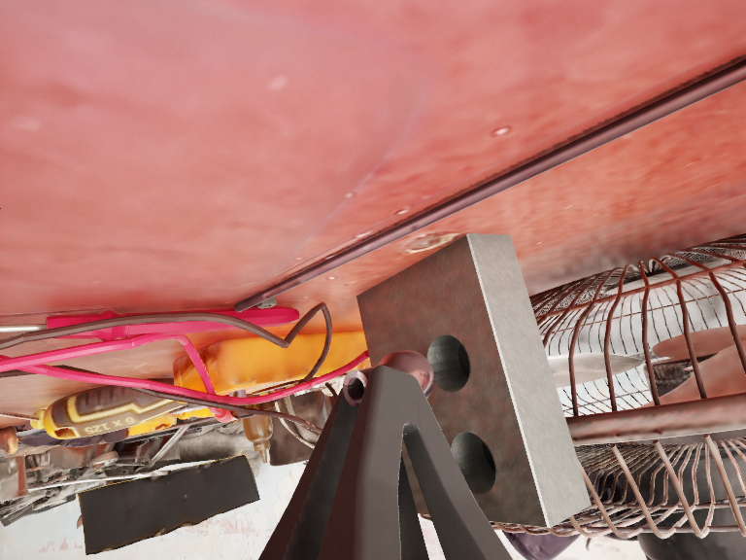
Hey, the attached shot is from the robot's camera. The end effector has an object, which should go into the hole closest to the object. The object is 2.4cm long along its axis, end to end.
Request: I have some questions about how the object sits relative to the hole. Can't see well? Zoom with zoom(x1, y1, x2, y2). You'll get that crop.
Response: zoom(300, 290, 490, 480)
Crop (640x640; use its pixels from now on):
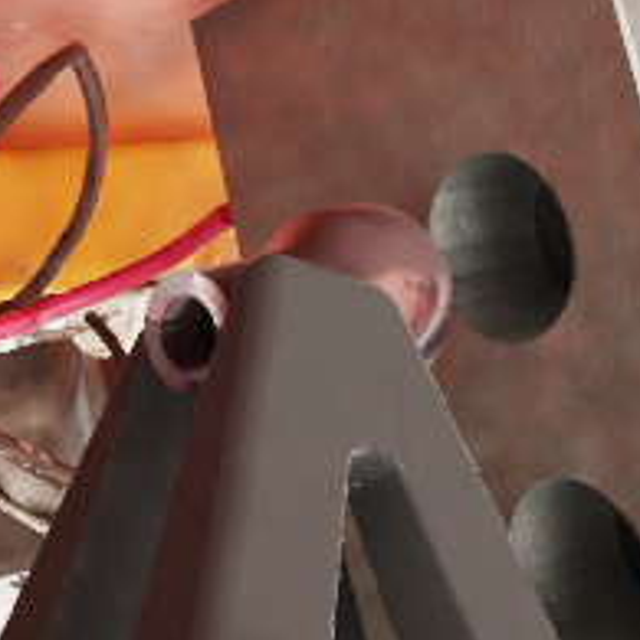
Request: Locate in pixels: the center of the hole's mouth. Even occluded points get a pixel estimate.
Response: (497, 248)
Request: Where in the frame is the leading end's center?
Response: (389, 290)
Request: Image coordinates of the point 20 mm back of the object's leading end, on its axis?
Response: (231, 324)
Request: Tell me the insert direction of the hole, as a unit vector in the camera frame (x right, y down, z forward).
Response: [0.81, -0.04, 0.58]
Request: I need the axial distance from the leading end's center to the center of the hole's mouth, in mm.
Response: 13.5 mm
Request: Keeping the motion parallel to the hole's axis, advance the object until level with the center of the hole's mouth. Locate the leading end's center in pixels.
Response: (500, 268)
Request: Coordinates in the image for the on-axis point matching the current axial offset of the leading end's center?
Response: (386, 269)
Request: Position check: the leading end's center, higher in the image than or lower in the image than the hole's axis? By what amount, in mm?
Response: Lower, 1.9 mm
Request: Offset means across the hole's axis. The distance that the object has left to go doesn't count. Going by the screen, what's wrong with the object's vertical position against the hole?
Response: It's low
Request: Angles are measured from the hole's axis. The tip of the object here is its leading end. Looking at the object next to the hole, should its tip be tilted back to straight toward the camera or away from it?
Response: Its tip should be tilted back toward the camera.
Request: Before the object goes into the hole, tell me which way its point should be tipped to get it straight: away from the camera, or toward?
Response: Toward
